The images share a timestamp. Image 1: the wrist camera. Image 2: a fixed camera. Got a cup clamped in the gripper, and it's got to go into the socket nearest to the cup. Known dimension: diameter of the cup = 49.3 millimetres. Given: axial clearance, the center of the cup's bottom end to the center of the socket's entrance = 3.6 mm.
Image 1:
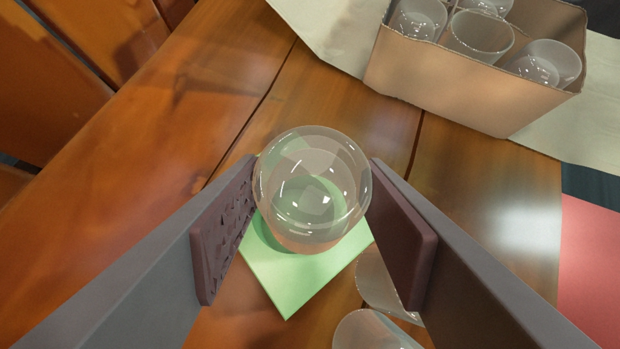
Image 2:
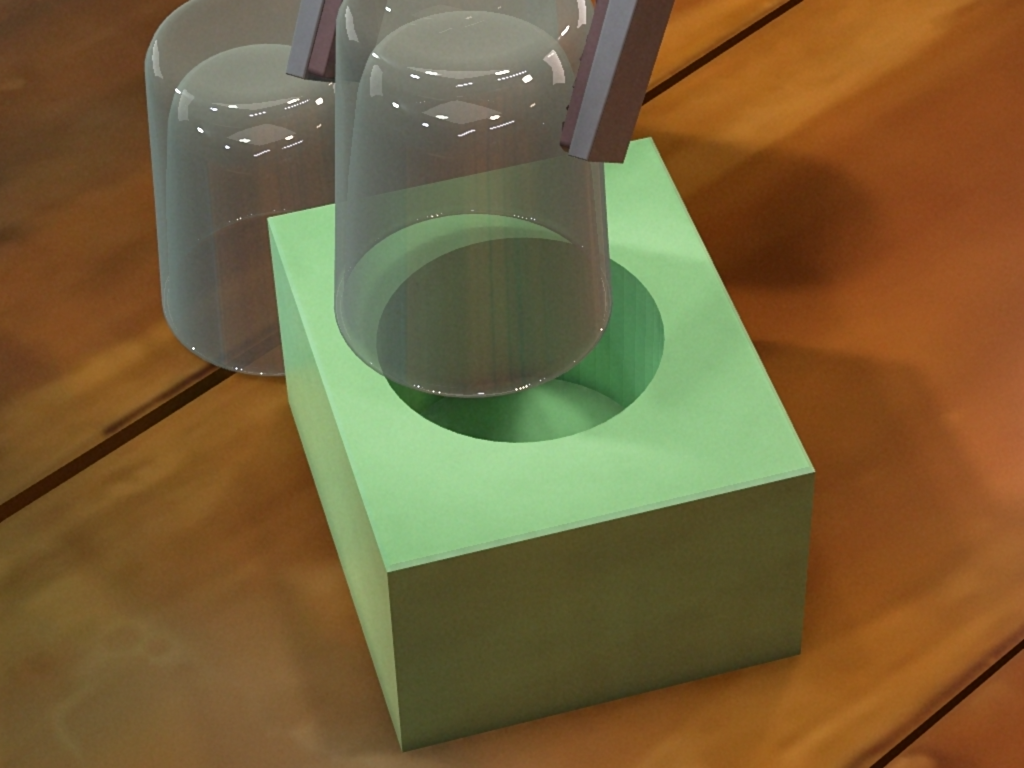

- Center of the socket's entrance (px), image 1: (293, 210)
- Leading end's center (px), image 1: (308, 211)
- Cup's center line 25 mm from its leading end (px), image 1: (309, 202)
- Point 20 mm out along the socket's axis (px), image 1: (291, 202)
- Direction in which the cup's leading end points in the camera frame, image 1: [-0.03, 0.33, 0.94]
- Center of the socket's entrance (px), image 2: (520, 336)
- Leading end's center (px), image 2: (473, 302)
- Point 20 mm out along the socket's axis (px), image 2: (517, 254)
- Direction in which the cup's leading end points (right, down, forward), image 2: [0.01, 0.71, 0.70]
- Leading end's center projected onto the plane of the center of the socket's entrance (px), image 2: (473, 317)
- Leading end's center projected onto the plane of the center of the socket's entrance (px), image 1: (308, 212)

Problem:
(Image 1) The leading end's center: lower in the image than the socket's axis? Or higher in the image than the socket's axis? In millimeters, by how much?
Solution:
1 mm lower

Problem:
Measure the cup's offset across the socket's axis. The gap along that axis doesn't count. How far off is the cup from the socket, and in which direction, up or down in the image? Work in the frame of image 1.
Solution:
1 mm down

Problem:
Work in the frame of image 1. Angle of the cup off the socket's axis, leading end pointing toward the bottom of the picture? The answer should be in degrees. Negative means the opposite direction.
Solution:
-2

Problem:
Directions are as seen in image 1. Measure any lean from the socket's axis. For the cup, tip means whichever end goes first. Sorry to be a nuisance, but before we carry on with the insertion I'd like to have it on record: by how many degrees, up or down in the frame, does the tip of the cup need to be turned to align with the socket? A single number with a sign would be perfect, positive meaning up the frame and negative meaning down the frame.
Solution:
-2°
